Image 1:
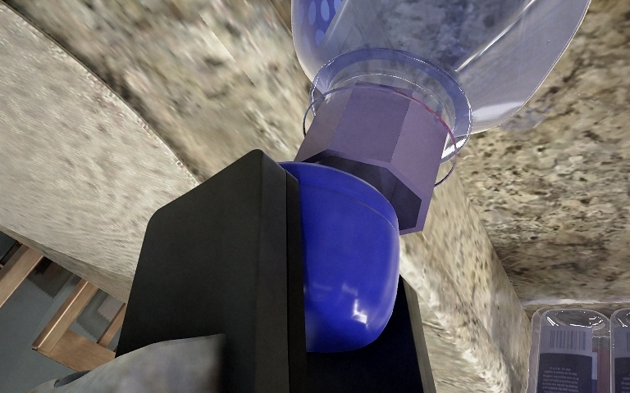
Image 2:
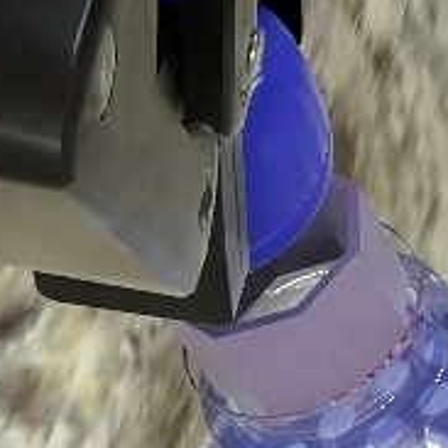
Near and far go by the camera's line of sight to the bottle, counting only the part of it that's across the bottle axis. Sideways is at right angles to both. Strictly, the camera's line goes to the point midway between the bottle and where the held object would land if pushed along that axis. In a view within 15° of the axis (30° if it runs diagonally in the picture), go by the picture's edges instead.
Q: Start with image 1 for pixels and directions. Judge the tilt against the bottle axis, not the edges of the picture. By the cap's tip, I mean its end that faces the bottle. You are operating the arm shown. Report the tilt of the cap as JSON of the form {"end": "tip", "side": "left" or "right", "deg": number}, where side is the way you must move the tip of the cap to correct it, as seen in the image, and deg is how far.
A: {"end": "tip", "side": "right", "deg": 11}

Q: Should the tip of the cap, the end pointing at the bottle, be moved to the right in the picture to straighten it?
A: Yes

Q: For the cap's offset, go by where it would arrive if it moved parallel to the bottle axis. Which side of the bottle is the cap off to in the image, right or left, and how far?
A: Left, 7.3 mm

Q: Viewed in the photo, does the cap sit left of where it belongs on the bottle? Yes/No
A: Yes

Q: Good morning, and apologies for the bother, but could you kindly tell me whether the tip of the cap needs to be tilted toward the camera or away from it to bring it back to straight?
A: Toward

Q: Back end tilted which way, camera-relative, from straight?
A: Toward the camera.
